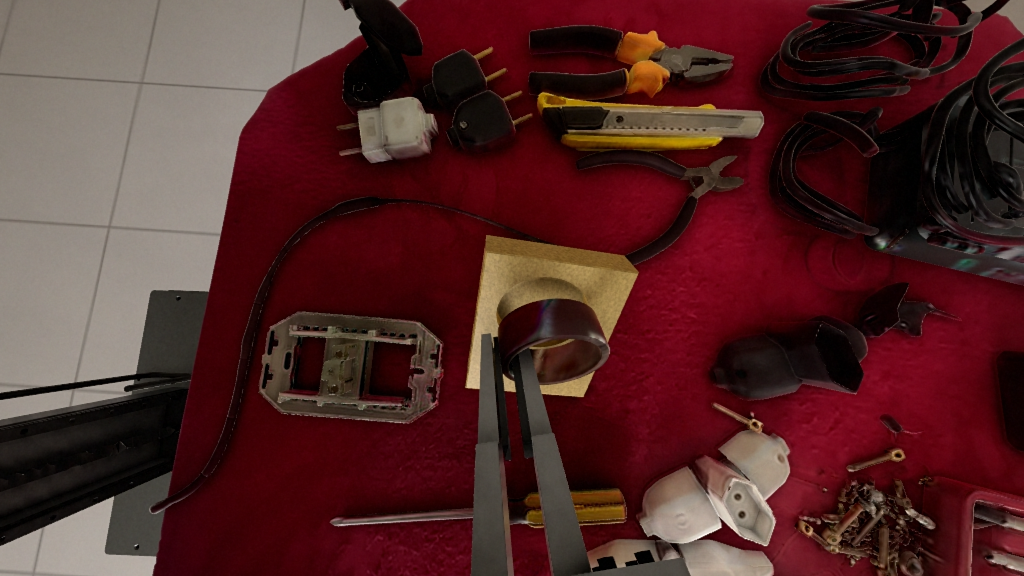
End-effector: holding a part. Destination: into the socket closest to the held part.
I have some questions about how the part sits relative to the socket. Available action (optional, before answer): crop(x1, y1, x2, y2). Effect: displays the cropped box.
crop(410, 220, 610, 420)
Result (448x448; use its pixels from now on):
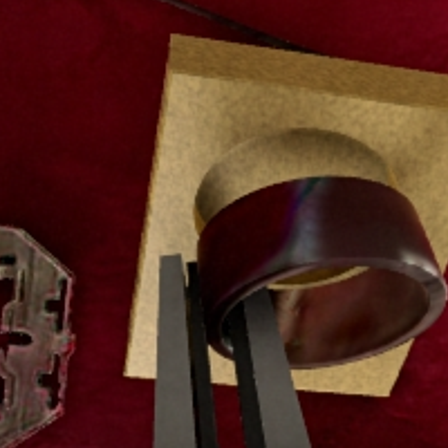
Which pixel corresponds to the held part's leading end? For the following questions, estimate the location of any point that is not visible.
(308, 243)
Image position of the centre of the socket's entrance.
(297, 212)
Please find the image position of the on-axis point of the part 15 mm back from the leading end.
(324, 310)
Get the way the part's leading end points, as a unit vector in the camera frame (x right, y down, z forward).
[-0.12, -0.74, 0.66]
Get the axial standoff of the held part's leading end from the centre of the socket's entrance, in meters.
0.0167 m
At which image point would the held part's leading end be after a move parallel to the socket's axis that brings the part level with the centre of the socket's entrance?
(296, 195)
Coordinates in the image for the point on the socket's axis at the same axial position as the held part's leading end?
(309, 261)
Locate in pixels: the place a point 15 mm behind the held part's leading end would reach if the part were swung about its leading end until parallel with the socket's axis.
(321, 296)
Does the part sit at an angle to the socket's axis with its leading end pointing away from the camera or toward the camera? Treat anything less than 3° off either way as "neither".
Toward
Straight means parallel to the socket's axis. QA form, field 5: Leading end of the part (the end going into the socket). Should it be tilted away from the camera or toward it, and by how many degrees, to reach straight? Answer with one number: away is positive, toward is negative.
17°
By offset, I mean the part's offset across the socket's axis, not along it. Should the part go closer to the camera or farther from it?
Farther
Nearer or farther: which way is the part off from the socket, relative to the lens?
Nearer
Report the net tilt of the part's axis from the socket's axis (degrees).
17°
